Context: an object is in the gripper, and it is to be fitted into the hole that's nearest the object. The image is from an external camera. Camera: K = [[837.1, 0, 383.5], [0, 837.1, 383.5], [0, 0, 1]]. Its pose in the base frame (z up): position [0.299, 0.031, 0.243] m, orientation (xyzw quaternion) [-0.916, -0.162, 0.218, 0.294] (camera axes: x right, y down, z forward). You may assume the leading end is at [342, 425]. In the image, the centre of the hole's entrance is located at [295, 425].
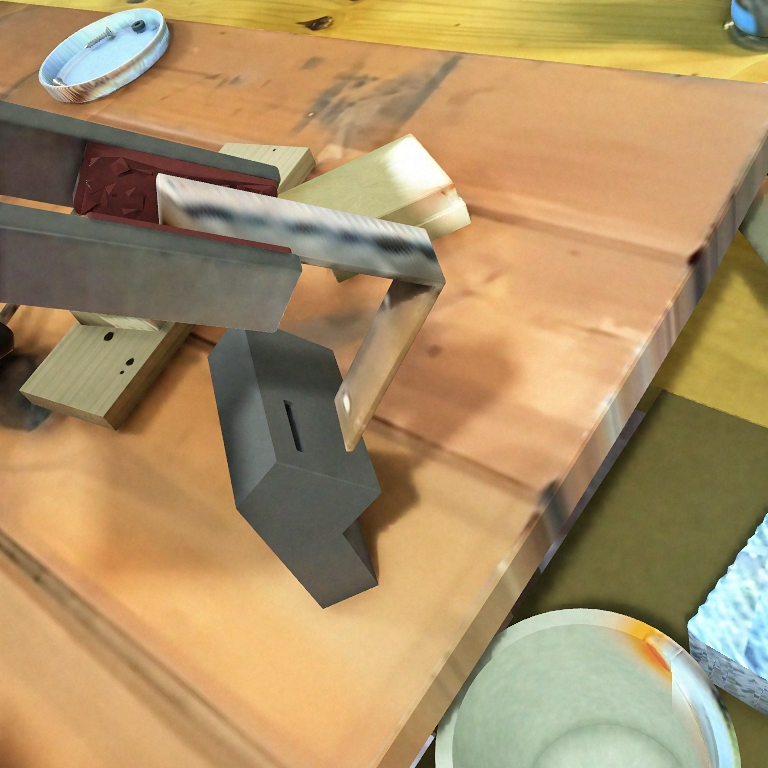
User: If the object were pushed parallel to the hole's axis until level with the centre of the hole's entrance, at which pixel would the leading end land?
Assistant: [323, 447]
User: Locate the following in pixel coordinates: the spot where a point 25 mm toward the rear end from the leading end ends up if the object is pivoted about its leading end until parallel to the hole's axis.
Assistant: [396, 364]
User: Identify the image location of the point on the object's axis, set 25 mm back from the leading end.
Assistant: [377, 366]
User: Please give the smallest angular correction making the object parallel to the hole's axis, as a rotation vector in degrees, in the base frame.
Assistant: [-13, 9, 5]
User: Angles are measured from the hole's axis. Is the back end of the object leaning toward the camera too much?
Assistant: Yes
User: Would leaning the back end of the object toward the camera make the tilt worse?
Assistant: Yes
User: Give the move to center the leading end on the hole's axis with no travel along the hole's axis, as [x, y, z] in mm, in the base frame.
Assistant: [-7.1, 0.8, 7.2]
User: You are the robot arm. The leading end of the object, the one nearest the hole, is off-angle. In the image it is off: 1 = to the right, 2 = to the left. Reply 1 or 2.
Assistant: 1
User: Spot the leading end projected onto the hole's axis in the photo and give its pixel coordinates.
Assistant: [314, 403]
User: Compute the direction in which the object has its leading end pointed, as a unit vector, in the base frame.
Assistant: [-0.54, -0.37, -0.76]
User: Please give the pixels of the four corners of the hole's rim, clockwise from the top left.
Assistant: [283, 399], [293, 402], [308, 453], [296, 450]
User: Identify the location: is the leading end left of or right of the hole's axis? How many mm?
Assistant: 10.1 mm right
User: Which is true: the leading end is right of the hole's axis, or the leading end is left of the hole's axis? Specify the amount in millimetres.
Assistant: 10.1 mm right
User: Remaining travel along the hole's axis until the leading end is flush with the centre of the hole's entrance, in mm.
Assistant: 9.6 mm
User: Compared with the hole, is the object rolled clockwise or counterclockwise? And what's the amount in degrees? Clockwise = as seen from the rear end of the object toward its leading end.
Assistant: 0 degrees
